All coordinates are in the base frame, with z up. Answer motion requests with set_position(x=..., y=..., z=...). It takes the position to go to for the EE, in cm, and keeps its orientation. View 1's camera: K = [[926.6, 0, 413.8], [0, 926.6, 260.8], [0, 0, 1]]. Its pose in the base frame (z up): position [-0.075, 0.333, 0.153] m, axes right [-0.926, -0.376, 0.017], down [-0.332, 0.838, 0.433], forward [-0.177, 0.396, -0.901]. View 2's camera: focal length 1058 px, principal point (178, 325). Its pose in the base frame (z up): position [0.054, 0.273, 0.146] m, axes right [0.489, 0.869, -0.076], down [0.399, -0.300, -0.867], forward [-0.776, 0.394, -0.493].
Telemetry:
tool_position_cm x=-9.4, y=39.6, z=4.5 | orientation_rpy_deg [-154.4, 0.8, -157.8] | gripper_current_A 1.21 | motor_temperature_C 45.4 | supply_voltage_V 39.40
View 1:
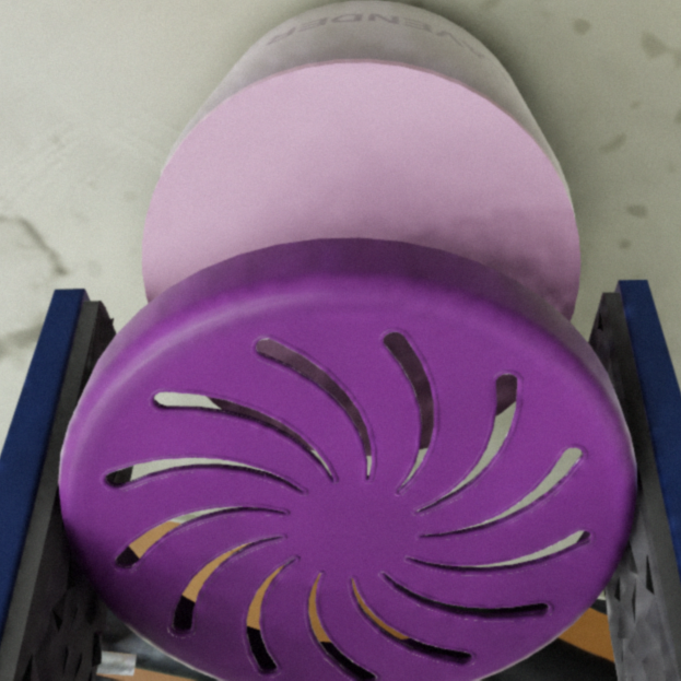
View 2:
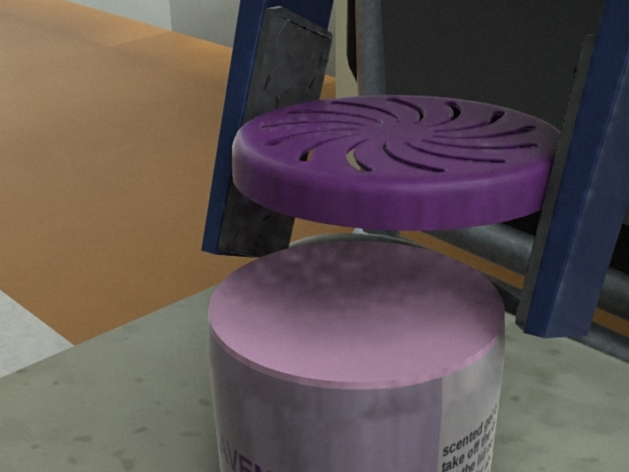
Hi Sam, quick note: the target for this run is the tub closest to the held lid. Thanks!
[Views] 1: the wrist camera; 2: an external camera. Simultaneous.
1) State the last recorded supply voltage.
39.40 V
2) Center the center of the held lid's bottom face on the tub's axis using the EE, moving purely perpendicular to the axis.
set_position(x=-8.9, y=38.3, z=4.5)
